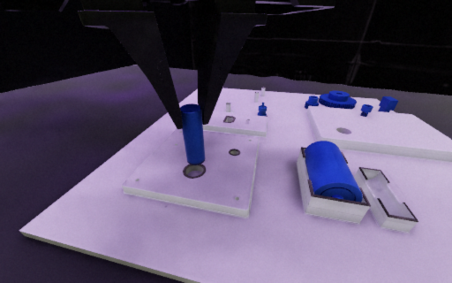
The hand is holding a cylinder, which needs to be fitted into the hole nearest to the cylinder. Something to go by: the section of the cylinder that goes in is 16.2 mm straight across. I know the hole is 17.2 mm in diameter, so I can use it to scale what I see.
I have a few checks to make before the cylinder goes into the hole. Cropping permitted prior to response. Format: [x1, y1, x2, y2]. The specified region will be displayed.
[150, 90, 260, 200]
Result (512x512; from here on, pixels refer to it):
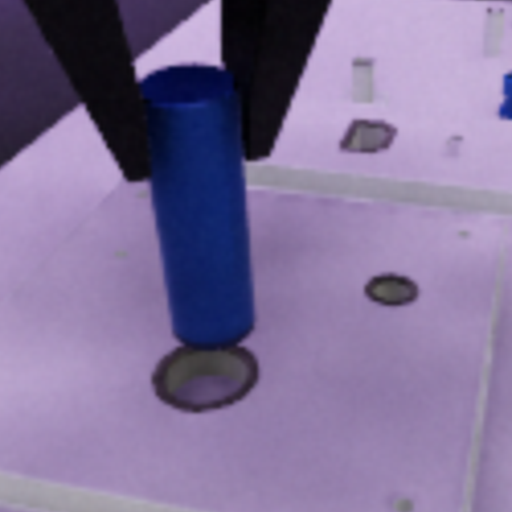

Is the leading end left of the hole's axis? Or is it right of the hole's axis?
Right

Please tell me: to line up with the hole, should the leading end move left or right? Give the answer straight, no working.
Left
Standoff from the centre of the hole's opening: 15.3 mm
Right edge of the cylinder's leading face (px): (256, 318)
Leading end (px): (214, 324)

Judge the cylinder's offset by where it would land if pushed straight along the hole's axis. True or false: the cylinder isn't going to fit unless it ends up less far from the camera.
False
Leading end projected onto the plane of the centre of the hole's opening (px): (220, 384)
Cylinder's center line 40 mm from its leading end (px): (191, 138)
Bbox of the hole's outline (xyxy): [163, 347, 247, 403]
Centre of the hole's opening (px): (205, 373)
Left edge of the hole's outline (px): (163, 379)

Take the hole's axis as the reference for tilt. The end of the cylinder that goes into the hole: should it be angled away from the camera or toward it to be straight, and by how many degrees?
Toward the camera, 2.6°

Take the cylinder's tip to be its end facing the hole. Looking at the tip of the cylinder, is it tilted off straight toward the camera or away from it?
Away

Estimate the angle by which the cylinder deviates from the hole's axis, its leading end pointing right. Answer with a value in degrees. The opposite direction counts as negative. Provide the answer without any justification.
0.7
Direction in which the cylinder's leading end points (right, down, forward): [0.00, 0.82, 0.57]
